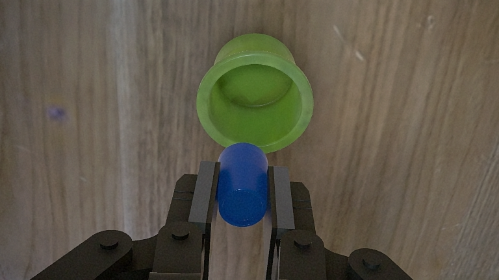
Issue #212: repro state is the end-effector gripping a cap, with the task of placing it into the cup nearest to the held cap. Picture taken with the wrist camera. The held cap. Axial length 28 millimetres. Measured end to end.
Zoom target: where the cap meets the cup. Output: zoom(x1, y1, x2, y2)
zoom(130, 40, 370, 280)
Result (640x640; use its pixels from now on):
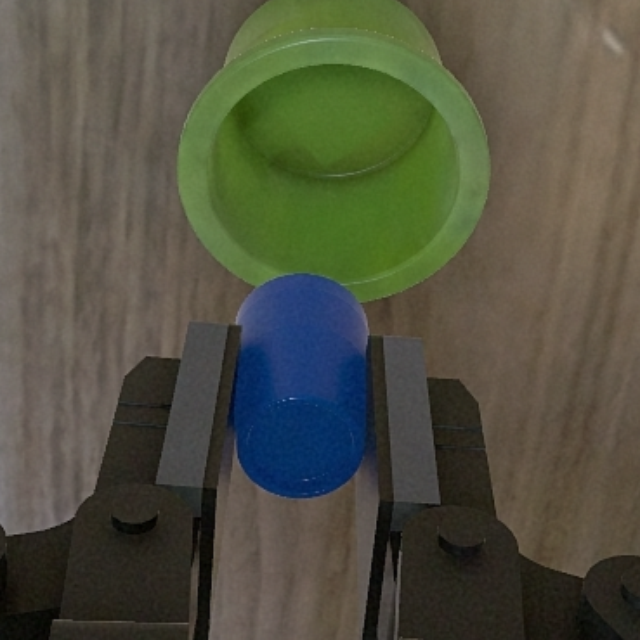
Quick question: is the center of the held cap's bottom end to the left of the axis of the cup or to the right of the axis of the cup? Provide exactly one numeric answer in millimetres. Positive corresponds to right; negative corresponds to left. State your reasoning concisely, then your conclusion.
Leading end at [301, 329], cup at [333, 179]
Gap along the axis ≈ 45.4 mm
Pushed straight in, it lands at [305, 164]
Its miss has a component of 28.3 px left
Scale that way ≈ 6.09 px/mm
Offset = 28.3 / 6.09 = 4.6 mm
Final answer: -4.6
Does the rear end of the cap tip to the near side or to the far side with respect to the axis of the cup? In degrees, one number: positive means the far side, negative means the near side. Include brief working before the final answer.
Leading end at [301, 329]
20 mm back along its center line: [300, 412]
If it were straight, that would be at [299, 423]
The difference has a component of 9.8 px to the near side
At about 6.04 px/mm, that's 9.8 / 6.04 = 1.6 mm
Its rear end leans asin(1.6 / 20) = 5° that way, so its leading end points to the far side
Final answer: -5
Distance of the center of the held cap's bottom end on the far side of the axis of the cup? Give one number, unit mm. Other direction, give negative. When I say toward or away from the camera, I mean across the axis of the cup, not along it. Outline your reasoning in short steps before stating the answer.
Leading end at [301, 329], cup at [333, 179]
Gap along the axis ≈ 45.4 mm
Pushed straight in, it lands at [305, 164]
Its miss has a component of 14.1 px to the near side
Scale that way ≈ 5.24 px/mm
Offset = 14.1 / 5.24 = 2.7 mm
Final answer: -2.7
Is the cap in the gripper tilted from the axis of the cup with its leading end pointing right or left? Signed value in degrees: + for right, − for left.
0
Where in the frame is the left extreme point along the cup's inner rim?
[206, 178]
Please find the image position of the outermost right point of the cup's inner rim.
[460, 180]
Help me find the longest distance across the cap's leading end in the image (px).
133
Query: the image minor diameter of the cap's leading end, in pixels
112
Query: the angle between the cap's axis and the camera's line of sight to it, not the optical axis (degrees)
32
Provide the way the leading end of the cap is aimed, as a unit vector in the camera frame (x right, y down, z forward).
[0.00, -0.49, 0.87]
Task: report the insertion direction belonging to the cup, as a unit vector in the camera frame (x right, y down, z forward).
[0.00, -0.56, 0.83]
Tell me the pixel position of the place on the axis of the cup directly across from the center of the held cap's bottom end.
[334, 345]
